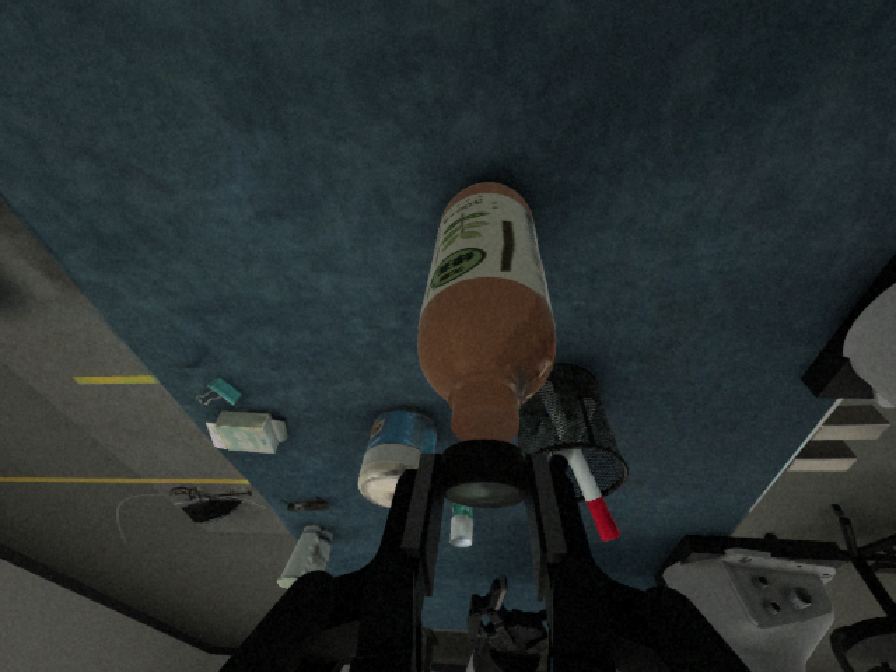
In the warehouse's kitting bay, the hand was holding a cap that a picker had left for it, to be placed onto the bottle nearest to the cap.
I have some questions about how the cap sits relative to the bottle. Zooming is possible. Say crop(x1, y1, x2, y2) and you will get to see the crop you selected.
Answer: crop(390, 370, 560, 540)
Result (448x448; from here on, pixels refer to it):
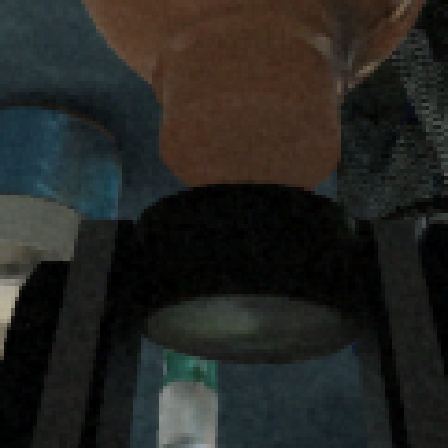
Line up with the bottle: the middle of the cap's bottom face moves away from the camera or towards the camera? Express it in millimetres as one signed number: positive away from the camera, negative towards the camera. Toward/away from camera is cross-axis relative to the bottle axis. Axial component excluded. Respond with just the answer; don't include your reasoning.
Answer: -2.9
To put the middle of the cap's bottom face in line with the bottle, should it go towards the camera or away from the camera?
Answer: Towards
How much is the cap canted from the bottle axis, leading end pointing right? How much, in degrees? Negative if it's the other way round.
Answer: 0
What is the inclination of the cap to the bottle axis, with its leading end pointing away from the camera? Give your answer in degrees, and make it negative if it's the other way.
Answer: -9
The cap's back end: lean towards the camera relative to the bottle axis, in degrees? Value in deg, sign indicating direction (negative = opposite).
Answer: -9
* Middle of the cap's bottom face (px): (246, 225)
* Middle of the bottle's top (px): (250, 150)
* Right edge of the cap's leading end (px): (358, 229)
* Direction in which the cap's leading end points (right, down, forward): [0.08, -0.75, 0.66]
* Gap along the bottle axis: 10.3 mm
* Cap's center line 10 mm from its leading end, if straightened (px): (245, 292)
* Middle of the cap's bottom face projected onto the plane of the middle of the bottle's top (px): (246, 162)
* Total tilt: 9°
